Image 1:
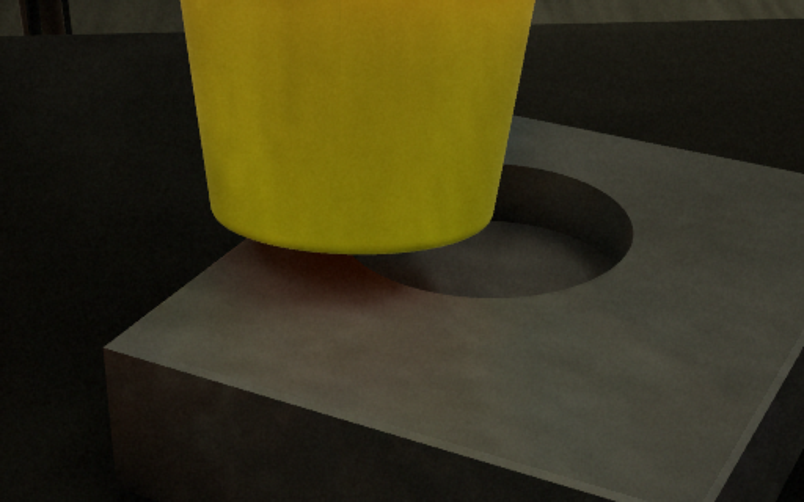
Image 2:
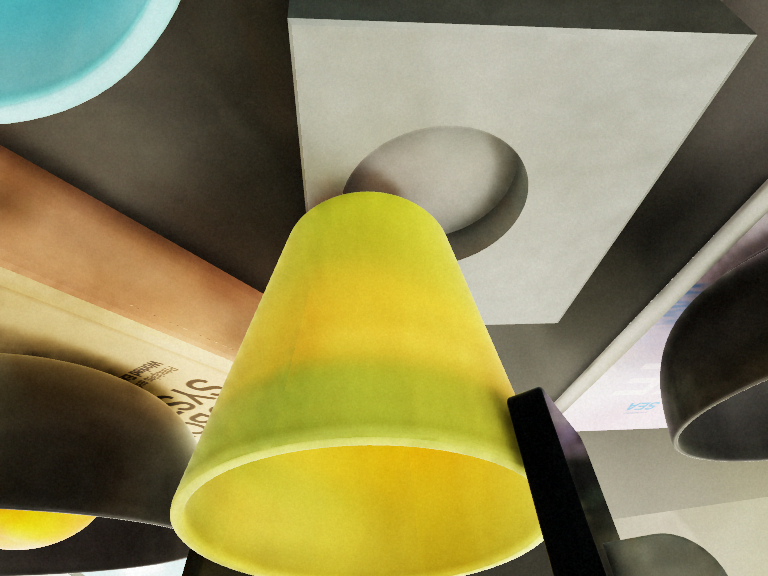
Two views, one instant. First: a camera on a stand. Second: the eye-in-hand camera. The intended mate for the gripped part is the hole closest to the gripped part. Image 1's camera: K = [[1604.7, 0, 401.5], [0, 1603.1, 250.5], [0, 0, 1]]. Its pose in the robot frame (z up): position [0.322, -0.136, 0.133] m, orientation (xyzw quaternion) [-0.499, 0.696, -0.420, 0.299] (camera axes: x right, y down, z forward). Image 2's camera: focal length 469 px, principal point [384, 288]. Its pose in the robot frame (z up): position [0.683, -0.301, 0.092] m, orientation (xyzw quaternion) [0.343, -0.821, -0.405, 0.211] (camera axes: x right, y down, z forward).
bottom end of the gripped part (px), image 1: [352, 215]
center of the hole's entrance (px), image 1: [486, 225]
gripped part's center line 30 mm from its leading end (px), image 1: [356, 63]
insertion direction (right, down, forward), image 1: [0.00, 0.88, 0.47]
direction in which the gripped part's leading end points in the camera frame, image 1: [-0.03, 0.95, 0.30]
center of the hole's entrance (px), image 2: [433, 207]
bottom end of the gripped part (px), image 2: [368, 260]
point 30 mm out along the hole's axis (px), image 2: [448, 283]
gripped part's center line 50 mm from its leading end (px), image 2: [367, 384]
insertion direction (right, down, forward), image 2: [-0.07, -0.81, 0.58]
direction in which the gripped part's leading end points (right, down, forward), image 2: [-0.02, -0.69, 0.72]
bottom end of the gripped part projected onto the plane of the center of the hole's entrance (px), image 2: [367, 247]
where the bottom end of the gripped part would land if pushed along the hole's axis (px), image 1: [352, 241]

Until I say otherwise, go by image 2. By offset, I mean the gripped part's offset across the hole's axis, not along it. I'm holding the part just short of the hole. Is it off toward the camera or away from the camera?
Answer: It's off away from the camera.

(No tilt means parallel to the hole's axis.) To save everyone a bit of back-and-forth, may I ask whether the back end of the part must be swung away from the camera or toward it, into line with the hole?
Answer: Away

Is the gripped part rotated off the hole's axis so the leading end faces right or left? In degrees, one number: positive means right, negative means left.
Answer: 1
